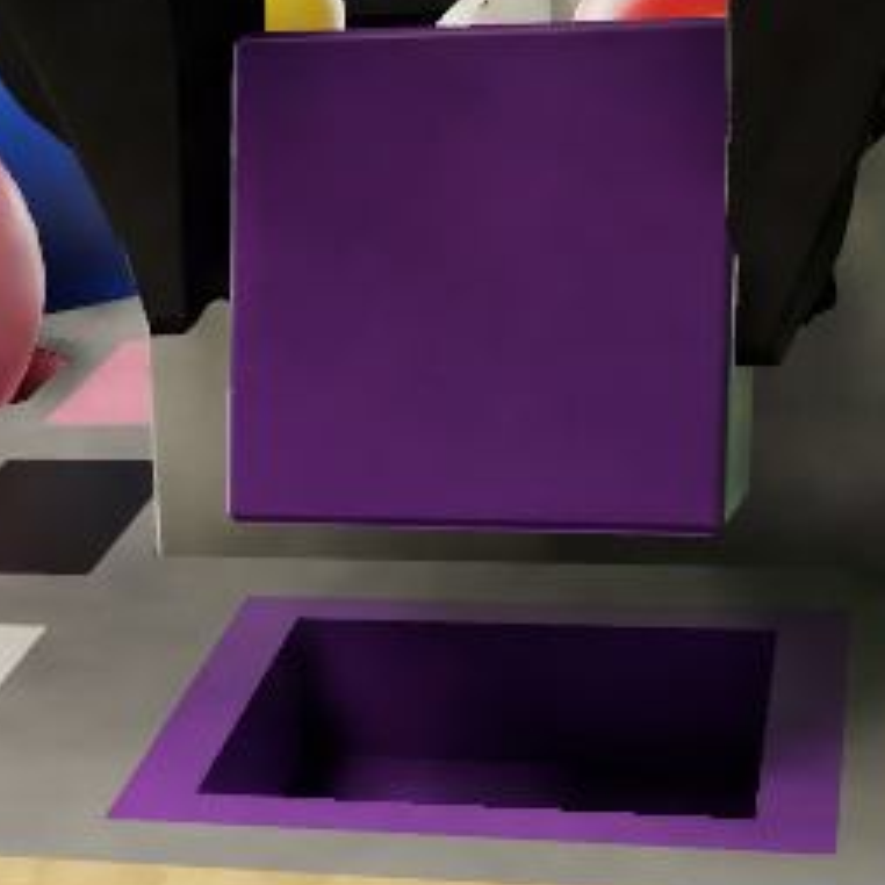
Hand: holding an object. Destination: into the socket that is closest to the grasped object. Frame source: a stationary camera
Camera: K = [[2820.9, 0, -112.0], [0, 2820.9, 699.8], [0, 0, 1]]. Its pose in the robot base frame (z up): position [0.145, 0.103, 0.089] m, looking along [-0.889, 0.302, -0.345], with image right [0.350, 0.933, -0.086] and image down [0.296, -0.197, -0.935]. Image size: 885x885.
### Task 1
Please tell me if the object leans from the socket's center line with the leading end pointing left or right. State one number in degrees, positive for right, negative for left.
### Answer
-2.2
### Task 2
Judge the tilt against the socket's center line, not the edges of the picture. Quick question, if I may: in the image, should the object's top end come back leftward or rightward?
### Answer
It should come back 2.2° leftward.
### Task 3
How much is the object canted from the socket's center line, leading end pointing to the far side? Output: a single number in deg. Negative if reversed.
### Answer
-12.9
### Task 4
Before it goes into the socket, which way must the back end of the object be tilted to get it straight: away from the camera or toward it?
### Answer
The back end must be tilted 12.9° toward the camera.
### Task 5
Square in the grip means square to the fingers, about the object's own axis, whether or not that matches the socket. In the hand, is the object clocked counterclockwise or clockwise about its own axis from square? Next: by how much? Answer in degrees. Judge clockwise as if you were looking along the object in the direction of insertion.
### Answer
Counterclockwise, 1.2°
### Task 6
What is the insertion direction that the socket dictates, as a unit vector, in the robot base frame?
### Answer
[0.00, 0.00, -1.00]
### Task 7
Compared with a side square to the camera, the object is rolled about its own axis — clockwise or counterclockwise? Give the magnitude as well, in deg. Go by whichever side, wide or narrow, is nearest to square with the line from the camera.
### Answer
Clockwise, 7.1°
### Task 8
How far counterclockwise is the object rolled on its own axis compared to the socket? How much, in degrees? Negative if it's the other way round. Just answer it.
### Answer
+0.8
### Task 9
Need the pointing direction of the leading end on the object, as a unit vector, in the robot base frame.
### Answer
[0.17, -0.15, -0.97]
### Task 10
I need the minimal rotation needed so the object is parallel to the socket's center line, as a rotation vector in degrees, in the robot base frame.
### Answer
[9, 10, 0]
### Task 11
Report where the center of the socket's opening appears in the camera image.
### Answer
(499, 707)
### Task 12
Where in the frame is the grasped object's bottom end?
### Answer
(499, 513)
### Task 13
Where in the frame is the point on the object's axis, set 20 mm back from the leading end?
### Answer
(511, 87)
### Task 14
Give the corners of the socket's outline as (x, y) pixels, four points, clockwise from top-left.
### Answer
(297, 616), (784, 632), (751, 821), (186, 791)
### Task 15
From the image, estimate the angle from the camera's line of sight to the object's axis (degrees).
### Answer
85.8°
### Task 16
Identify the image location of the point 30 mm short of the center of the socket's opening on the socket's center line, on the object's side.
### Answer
(492, 92)
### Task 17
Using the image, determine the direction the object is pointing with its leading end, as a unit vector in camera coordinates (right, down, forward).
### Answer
[0.00, 0.99, 0.14]
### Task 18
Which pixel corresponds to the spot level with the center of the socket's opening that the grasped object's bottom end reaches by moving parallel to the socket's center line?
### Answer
(501, 706)
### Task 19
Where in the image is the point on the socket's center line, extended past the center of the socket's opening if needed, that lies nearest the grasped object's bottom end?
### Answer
(497, 514)
